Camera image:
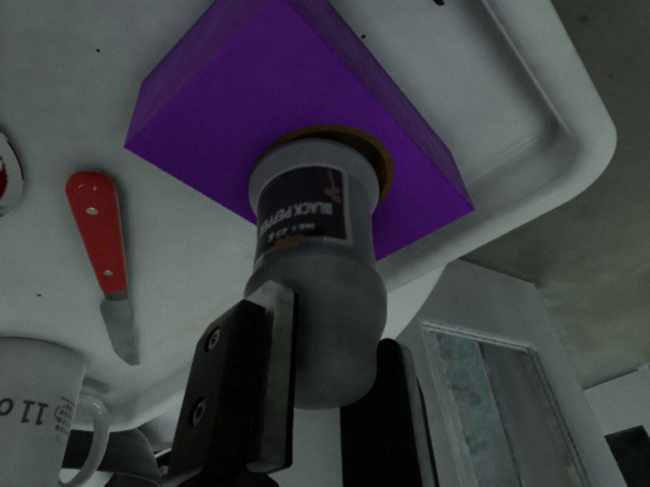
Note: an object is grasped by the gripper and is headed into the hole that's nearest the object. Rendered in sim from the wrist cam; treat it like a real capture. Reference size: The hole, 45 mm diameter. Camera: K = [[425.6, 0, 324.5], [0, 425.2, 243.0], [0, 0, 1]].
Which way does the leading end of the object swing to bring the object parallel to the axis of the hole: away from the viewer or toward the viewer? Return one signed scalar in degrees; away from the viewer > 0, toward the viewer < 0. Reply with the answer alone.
-5.6

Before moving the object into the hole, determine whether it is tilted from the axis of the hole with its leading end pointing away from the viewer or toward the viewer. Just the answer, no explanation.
away

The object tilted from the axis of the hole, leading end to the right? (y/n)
yes

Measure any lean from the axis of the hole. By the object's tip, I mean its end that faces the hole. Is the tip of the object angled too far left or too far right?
Too far right

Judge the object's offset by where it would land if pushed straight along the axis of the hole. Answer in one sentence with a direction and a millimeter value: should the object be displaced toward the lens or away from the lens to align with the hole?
It should be displaced 1 mm away from the lens.

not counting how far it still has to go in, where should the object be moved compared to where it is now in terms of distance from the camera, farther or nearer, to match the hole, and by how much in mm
farther, 1 mm

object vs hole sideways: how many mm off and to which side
4 mm, left

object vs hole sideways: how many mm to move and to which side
4 mm, right

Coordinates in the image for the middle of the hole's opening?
(323, 183)

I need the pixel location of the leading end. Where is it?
(313, 191)

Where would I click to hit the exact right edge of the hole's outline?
(387, 175)

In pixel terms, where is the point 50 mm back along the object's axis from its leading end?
(315, 315)

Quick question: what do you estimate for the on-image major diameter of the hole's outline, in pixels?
129 px

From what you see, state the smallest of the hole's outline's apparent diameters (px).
92 px

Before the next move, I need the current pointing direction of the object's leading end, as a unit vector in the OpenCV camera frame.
[-0.03, -0.74, 0.68]

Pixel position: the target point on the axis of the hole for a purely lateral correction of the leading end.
(324, 192)

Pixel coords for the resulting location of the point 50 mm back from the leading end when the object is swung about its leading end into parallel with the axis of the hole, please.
(329, 323)

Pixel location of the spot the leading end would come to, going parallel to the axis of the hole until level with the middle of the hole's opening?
(312, 182)

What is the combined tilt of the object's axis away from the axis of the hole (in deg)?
6.7°
